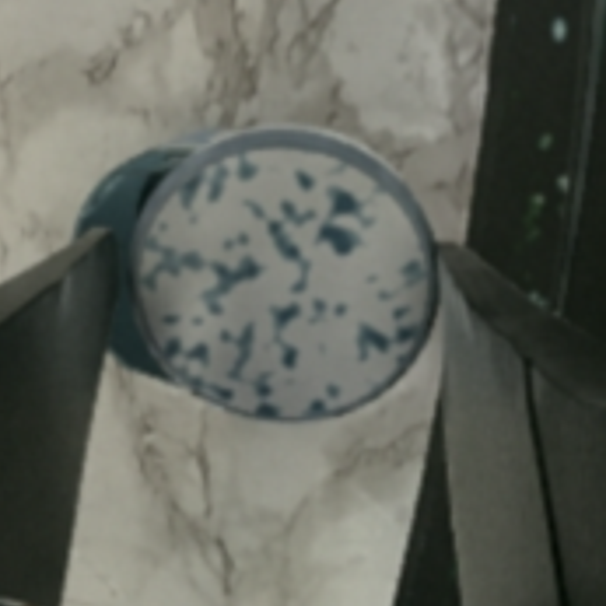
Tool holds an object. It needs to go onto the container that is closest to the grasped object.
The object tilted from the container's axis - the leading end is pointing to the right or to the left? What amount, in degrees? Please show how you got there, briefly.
Leading end at [285, 273]
10 mm back along its center line: [282, 290]
If it were straight, that would be at [279, 288]
The difference has a component of 2.8 px to the right
At about 4.92 px/mm, that's 2.8 / 4.92 = 0.6 mm
Its rear end leans asin(0.6 / 10) = 3° that way, so its leading end points to the left
So: 3° left

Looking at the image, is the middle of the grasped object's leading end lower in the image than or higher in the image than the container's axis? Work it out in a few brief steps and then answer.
Leading end at [285, 273], container at [176, 280]
Gap along the axis ≈ 15.0 mm
Pushed straight on, it lands at [292, 255]
Its miss has a component of 29.0 px toward the top of the picture
Scale that way ≈ 4.0 px/mm
Offset = 29.0 / 4.0 = 7.2 mm
So: higher

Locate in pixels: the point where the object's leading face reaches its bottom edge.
[287, 405]

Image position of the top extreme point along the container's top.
[171, 161]

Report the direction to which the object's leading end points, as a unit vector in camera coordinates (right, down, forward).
[0.03, -0.19, 0.98]

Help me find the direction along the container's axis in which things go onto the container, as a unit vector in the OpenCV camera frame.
[0.09, -0.15, 0.98]
